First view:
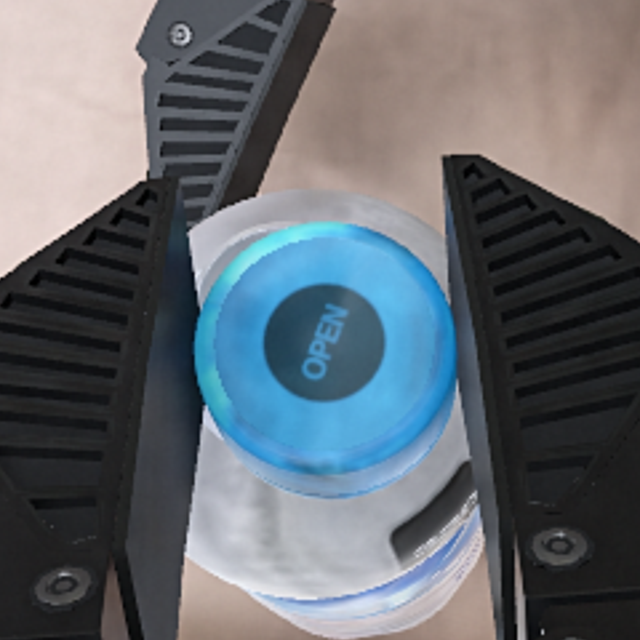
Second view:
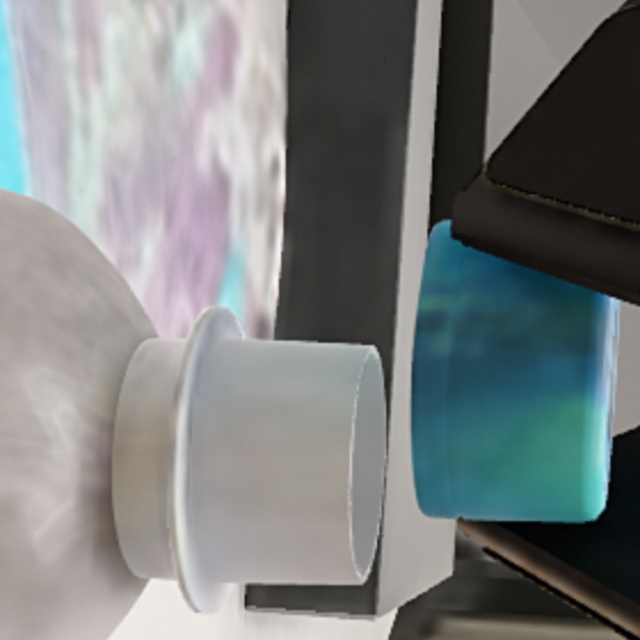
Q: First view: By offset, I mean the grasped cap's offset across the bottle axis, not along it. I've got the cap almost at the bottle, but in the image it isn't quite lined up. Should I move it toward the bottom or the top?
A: top
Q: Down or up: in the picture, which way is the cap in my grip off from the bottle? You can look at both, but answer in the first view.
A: down
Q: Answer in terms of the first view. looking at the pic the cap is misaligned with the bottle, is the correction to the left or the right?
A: to the left
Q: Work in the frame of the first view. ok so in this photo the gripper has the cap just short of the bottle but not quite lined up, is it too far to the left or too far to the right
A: too far to the right
